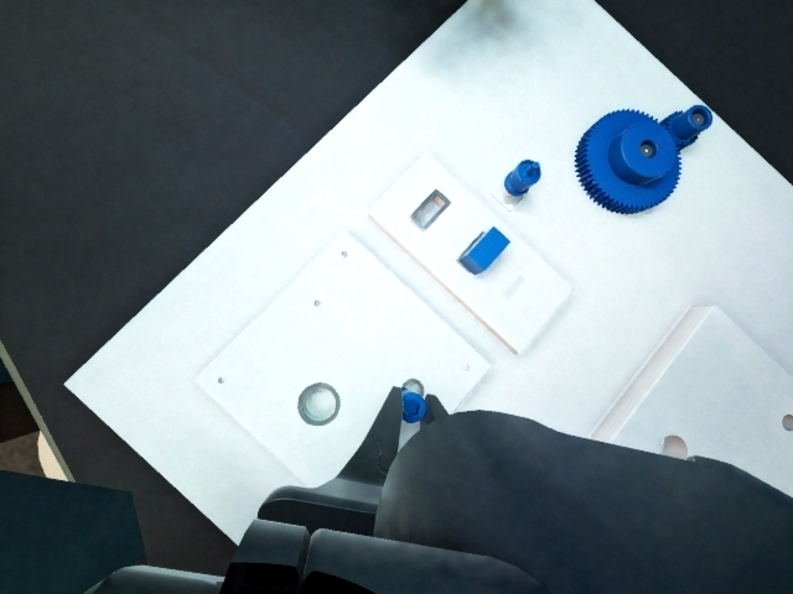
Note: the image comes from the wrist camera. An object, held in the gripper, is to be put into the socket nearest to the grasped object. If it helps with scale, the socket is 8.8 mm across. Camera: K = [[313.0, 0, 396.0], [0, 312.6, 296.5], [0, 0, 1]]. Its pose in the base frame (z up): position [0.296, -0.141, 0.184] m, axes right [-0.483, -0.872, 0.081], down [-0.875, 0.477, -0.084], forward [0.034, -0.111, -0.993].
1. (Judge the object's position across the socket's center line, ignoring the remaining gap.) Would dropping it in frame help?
No
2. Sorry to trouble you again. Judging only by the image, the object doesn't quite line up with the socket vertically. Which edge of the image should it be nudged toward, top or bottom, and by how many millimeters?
Top, 1.2 mm
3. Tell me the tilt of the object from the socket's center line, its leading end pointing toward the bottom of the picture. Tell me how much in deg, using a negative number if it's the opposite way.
3.3
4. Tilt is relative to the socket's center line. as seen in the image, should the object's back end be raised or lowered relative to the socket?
it should be lowered.
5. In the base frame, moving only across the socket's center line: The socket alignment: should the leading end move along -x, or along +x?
-x
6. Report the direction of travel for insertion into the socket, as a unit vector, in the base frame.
[0.00, 0.00, -1.00]
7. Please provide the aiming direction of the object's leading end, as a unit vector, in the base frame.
[-0.03, 0.07, -1.00]
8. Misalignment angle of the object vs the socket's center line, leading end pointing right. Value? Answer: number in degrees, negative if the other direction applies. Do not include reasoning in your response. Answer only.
-2.8
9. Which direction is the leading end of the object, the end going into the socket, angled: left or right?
left
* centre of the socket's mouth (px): (412, 391)
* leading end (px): (402, 395)
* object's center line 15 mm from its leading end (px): (407, 401)
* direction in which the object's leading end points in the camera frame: [-0.13, 0.14, 0.98]
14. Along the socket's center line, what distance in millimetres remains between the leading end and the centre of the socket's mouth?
Unclear when looking along the axis: probably 0 to 14 mm. A look from the side would settle it.
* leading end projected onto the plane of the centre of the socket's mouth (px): (401, 393)
